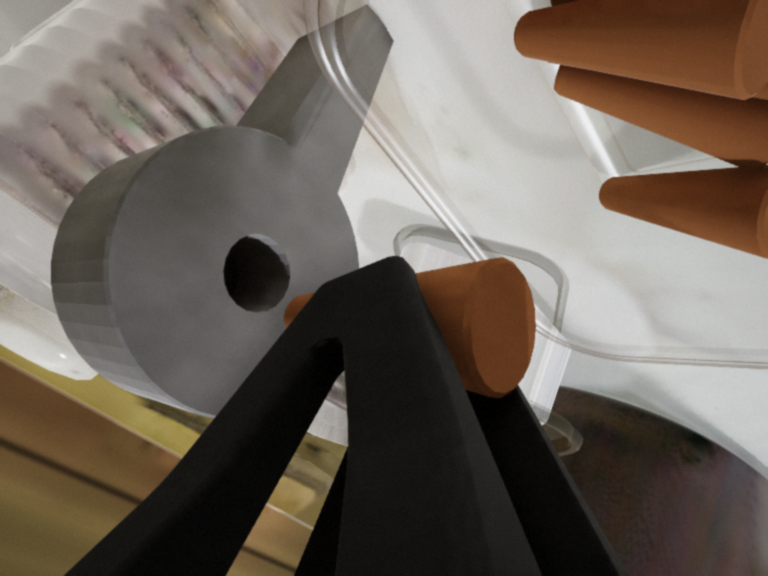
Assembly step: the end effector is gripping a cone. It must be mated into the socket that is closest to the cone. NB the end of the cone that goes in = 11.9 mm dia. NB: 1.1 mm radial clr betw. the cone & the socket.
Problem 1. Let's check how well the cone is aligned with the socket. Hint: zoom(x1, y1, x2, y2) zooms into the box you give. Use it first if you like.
zoom(170, 80, 560, 470)
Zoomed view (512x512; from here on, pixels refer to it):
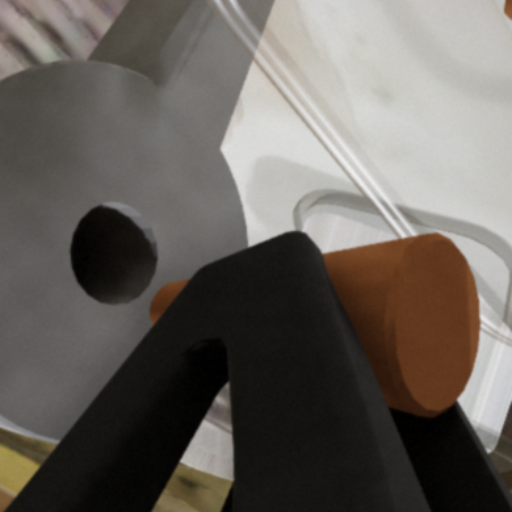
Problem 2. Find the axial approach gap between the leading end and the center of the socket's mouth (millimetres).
9.4
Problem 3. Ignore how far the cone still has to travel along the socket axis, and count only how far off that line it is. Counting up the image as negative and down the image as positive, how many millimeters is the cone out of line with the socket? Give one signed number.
+7.6 mm
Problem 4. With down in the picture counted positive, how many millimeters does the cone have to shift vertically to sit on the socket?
-7.6 mm
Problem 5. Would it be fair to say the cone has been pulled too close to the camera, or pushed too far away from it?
pushed
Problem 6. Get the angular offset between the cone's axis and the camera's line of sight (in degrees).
39
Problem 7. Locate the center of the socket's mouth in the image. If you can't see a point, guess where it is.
(116, 253)
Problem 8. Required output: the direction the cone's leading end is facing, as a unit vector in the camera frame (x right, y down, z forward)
[-0.75, 0.01, 0.67]
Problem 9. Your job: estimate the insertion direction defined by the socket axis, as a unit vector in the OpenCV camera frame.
[-0.74, 0.00, 0.68]
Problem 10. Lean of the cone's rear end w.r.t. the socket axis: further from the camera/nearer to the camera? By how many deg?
1° further
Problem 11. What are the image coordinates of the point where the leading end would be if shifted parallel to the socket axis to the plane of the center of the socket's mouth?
(126, 308)
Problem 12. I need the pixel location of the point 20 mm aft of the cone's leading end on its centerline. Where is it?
(281, 317)
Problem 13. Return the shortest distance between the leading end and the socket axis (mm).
7.9
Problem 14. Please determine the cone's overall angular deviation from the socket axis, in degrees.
1
